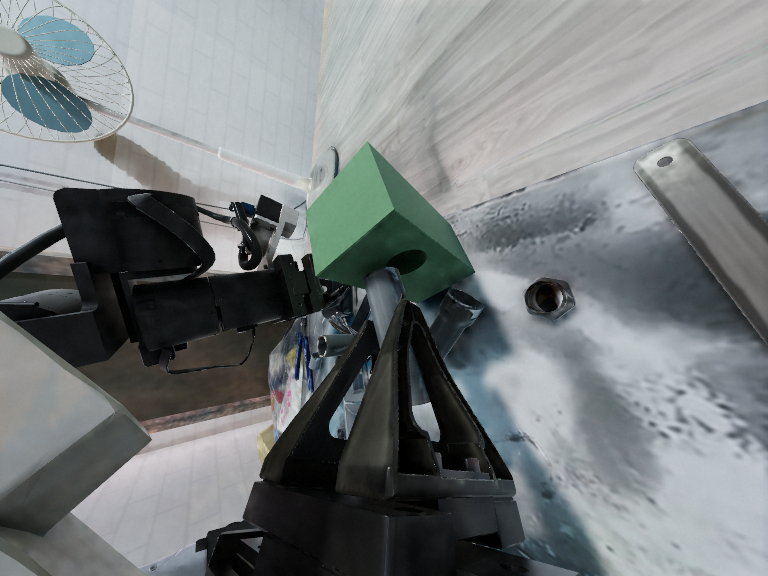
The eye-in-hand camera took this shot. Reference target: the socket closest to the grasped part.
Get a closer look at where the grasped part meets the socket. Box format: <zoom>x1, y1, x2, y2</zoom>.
<zoom>280, 170, 530, 420</zoom>
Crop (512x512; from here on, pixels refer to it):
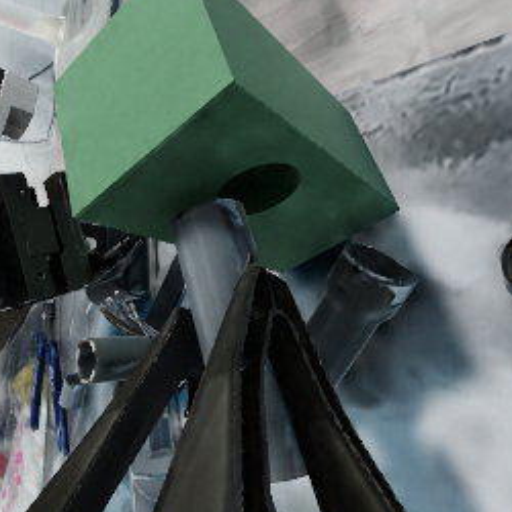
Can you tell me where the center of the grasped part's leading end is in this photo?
(206, 214)
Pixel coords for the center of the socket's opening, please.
(258, 191)
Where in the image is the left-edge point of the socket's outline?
(215, 205)
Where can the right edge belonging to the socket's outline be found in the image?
(300, 176)
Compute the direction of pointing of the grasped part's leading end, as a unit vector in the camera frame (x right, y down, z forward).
[-0.25, -0.91, 0.33]
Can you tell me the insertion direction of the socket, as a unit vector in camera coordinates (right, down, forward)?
[-0.26, -0.86, 0.44]
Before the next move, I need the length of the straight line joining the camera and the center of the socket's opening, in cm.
13.6 cm
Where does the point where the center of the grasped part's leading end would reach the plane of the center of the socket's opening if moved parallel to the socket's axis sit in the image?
(203, 206)
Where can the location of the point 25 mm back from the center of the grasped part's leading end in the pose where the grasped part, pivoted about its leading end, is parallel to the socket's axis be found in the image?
(229, 292)
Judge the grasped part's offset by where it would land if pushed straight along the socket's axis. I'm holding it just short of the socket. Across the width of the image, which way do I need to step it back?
To the right.
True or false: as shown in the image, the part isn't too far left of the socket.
False
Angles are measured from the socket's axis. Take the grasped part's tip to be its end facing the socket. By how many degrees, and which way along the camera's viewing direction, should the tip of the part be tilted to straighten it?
7° away from the camera
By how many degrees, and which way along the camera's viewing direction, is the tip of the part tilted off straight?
7° toward the camera
